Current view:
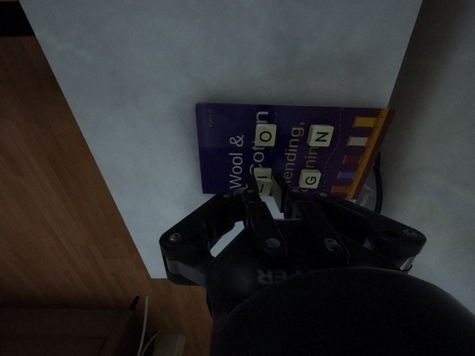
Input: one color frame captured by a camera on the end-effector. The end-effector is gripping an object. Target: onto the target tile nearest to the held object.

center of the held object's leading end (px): (261, 186)
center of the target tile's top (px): (262, 177)
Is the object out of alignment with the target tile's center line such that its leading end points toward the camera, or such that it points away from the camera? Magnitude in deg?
Hard to tell from this view: somewhere between 30° toward and 1° toward. I'd look again from closer, or from another side.
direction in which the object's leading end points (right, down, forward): [-0.02, -0.55, 0.83]
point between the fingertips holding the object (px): (262, 182)
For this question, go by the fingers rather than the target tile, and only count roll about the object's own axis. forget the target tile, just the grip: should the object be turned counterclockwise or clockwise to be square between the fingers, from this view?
counterclockwise
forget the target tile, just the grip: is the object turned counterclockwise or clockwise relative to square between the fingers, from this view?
clockwise
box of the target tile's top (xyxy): [253, 169, 271, 184]
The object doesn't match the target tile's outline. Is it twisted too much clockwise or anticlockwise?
clockwise
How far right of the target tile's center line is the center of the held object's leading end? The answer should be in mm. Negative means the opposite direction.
-3
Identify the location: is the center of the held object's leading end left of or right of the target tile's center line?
left
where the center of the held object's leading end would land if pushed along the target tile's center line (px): (259, 178)
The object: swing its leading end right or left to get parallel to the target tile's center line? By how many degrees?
Hard to tell from this view: somewhere between 24° left and 5° right. I'd look again from closer, or from another side.
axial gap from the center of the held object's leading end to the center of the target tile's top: 16 mm
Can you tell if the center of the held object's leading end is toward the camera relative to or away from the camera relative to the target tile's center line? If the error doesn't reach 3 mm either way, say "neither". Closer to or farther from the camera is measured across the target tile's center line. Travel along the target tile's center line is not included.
neither
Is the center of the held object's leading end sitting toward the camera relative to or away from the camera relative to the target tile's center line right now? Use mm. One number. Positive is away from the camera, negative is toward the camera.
1
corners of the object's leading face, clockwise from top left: (253, 177), (272, 179), (268, 194), (250, 192)
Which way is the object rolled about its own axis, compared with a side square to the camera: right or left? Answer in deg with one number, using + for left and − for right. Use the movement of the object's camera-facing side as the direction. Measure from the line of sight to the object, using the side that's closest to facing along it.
-22
